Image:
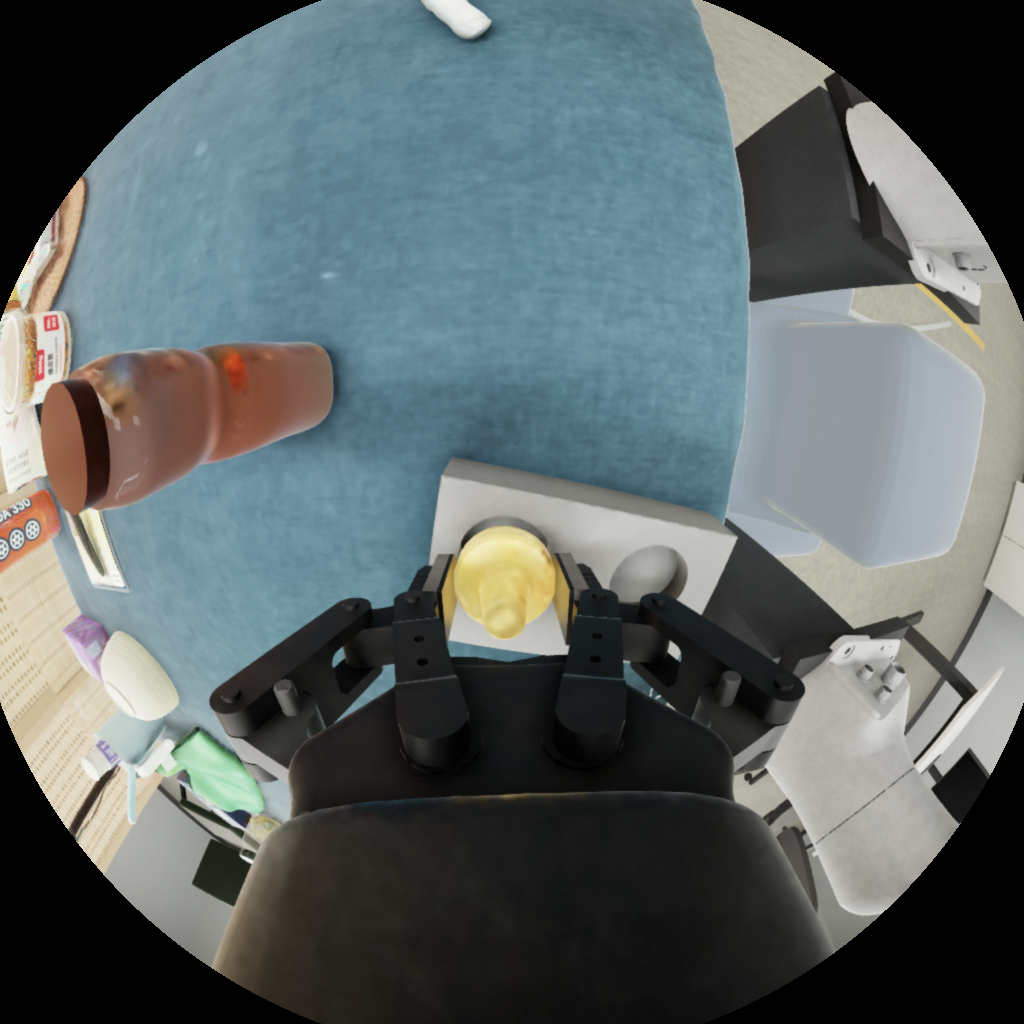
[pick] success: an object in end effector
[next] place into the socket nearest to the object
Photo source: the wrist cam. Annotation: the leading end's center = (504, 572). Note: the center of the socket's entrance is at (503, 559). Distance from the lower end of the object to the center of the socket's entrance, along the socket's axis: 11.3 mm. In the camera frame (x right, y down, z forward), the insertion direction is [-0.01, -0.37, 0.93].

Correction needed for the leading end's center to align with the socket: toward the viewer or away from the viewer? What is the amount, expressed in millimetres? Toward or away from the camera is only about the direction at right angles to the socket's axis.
0.1 mm toward

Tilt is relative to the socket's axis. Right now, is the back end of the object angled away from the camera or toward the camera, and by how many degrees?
Toward the camera, 11 degrees

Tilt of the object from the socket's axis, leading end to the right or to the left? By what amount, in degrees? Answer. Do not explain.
0 degrees
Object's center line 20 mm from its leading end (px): (504, 589)
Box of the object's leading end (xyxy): [457, 525, 552, 615]
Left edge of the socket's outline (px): (456, 558)
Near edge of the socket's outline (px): (504, 515)
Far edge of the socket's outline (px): (503, 598)
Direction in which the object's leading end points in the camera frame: [-0.02, -0.18, 0.98]
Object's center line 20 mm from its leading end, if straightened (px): (504, 598)
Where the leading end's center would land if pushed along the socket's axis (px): (504, 559)
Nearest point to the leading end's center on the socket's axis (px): (503, 572)
